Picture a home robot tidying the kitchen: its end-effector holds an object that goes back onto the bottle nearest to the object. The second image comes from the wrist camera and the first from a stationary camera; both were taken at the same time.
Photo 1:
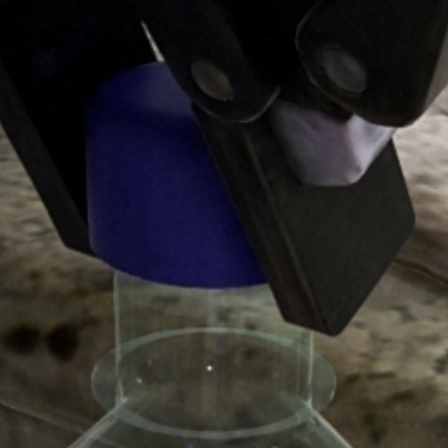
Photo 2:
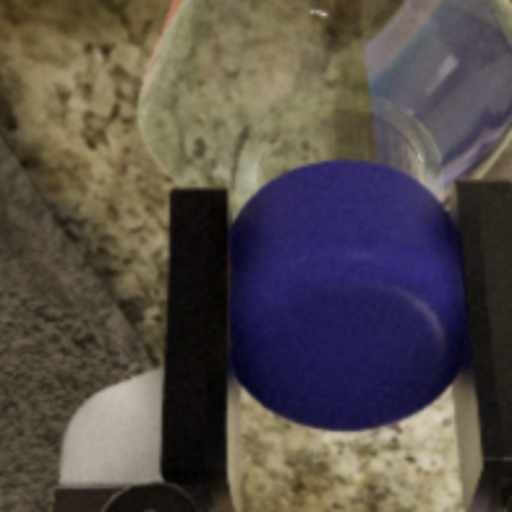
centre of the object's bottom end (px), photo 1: (216, 238)
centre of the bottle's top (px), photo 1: (215, 279)
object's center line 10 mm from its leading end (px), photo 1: (214, 164)
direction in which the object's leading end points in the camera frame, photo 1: [-0.07, 0.87, 0.48]
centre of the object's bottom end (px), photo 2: (342, 256)
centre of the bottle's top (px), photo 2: (341, 237)
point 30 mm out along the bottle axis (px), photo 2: (348, 375)
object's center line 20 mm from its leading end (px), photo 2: (347, 355)
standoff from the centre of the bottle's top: 0.0054 m
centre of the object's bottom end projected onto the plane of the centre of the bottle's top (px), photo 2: (341, 235)
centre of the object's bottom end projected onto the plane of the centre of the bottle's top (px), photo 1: (216, 278)

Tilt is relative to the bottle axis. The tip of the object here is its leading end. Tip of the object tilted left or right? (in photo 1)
Right

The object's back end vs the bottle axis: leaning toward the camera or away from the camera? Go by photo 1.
toward
